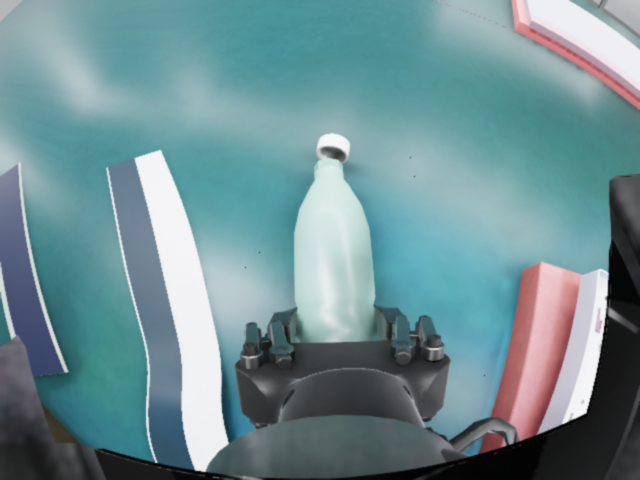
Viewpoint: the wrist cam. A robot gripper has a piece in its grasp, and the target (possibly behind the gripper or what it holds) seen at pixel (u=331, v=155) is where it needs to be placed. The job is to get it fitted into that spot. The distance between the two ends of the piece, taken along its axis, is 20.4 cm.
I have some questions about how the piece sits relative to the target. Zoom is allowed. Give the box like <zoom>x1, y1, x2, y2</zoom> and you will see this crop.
<zoom>250, 100, 440, 290</zoom>
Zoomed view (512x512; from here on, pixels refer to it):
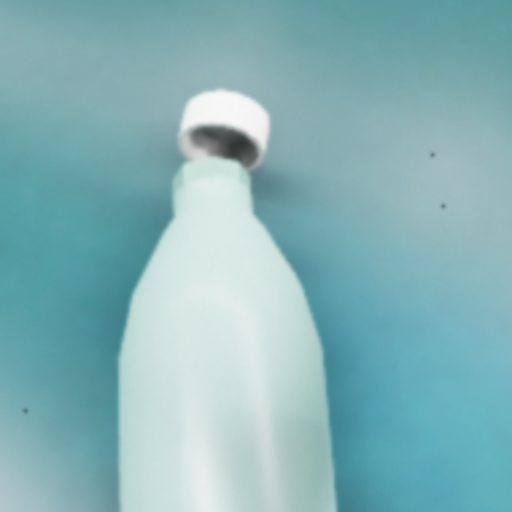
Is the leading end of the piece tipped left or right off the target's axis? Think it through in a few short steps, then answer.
Leading end at (211, 178)
50 mm back along its center line: (218, 316)
If it were straight, that would be at (182, 314)
The difference has a component of 36.0 px right
At about 3.31 px/mm, that's 36.0 / 3.31 = 10.9 mm
Its back end leans asin(10.9 / 50) = 13° that way, so its leading end points left
So: Left
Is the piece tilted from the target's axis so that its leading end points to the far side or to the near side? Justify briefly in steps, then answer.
If it were straight, the piece would be seen about 57° from end-on
It's seen about 56° from end-on
Its back end leans 57 - 56 = 1° to the near side, so its leading end points to the far side
So: Far side
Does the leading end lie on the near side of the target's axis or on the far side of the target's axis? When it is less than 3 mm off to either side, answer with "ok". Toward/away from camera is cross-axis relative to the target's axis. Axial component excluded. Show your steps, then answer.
Leading end at (211, 178), target at (220, 149)
Gap along the axis ≈ 17.9 mm
Pushed straight in, it lands at (220, 135)
Its miss has a component of 13.7 px to the near side
Scale that way ≈ 1.66 px/mm
Offset = 13.7 / 1.66 = 8.3 mm
So: Near side
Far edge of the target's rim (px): (216, 169)
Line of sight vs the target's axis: 55°
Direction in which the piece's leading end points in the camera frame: [-0.03, -0.94, 0.34]
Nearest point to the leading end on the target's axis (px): (211, 191)
